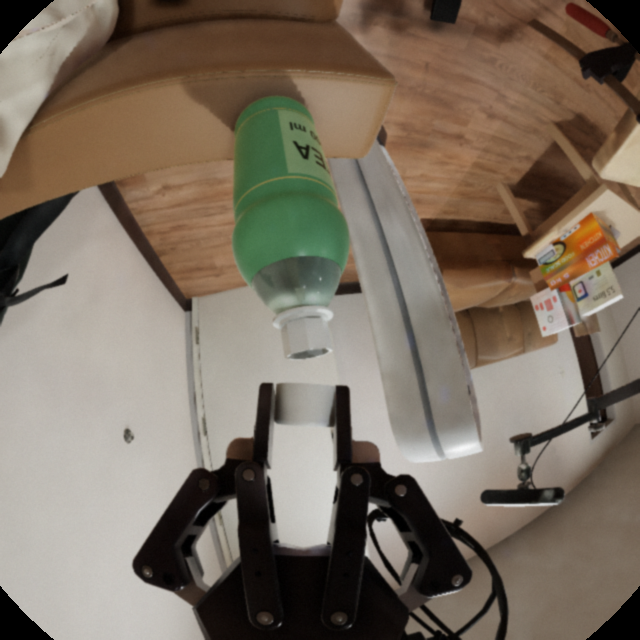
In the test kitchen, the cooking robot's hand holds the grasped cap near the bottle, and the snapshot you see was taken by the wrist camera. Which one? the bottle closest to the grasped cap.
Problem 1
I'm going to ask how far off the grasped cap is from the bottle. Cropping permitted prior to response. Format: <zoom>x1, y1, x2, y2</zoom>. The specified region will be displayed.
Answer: <zoom>230, 320, 350, 440</zoom>
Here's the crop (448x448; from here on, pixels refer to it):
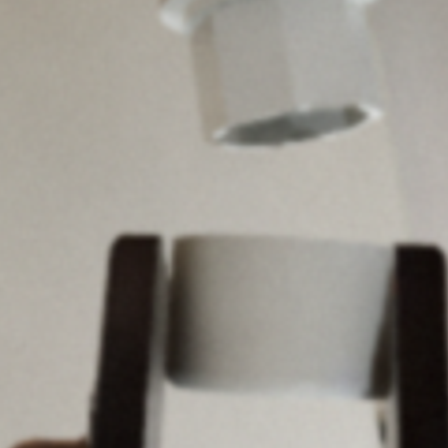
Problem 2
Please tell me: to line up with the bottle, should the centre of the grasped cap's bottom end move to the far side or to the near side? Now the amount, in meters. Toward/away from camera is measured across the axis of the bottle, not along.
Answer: Can't tell exactly from this view: somewhere between 0.0050 m to the near side and 0.0060 m to the far side. A closer look or another angle would help.
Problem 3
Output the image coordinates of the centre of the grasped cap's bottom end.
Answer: [287, 248]
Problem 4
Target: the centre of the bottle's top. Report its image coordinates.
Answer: [295, 128]
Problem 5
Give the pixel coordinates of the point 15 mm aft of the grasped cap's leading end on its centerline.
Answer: [281, 363]
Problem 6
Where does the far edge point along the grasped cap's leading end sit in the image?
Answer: [290, 259]
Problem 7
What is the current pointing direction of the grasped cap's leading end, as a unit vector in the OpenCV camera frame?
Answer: [0.04, -0.94, 0.33]
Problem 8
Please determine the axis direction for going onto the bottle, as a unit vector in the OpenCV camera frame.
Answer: [-0.16, -0.94, 0.31]
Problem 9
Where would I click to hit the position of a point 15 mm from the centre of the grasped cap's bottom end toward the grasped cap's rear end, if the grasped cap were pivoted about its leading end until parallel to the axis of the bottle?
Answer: [305, 361]
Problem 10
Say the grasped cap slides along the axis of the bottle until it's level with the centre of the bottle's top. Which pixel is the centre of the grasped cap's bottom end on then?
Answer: [269, 129]
